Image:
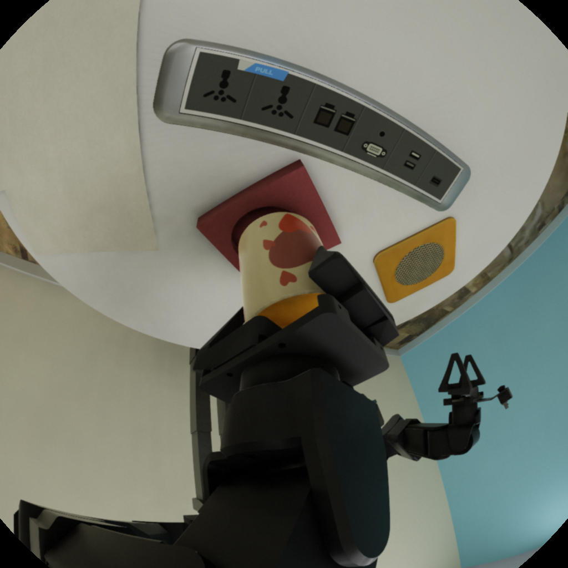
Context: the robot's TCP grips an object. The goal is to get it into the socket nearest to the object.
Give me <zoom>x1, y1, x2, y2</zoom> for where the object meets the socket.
<zoom>170, 130, 370, 330</zoom>
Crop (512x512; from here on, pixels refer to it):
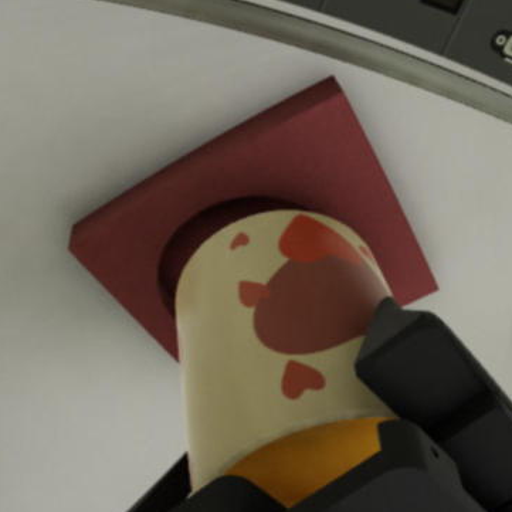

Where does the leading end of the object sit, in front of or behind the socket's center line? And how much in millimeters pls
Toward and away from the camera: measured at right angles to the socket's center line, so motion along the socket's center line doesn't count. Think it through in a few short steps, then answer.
Leading end at (277, 292), socket at (250, 276)
Gap along the axis ≈ 26.8 mm
Pushed straight in, it lands at (268, 253)
Its miss has a component of 18.9 px toward the viewer
Scale that way ≈ 1.85 px/mm
Offset = 18.9 / 1.85 = 10.2 mm
=> In front, 10.2 mm

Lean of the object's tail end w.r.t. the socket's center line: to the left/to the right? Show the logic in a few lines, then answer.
Leading end at (277, 292)
50 mm back along its center line: (302, 385)
If it were straight, that would be at (297, 385)
The difference has a component of 4.3 px to the right
At about 2.95 px/mm, that's 4.3 / 2.95 = 1.5 mm
Its tail end leans asin(1.5 / 50) = 2° that way, so its leading end points to the left
=> Right

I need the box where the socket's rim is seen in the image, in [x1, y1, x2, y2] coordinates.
[156, 195, 341, 344]

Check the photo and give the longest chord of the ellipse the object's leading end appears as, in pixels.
199 px

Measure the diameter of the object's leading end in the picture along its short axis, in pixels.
151 px

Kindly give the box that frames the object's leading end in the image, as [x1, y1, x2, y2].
[177, 208, 373, 363]

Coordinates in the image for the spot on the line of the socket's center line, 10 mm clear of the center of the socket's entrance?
(253, 290)
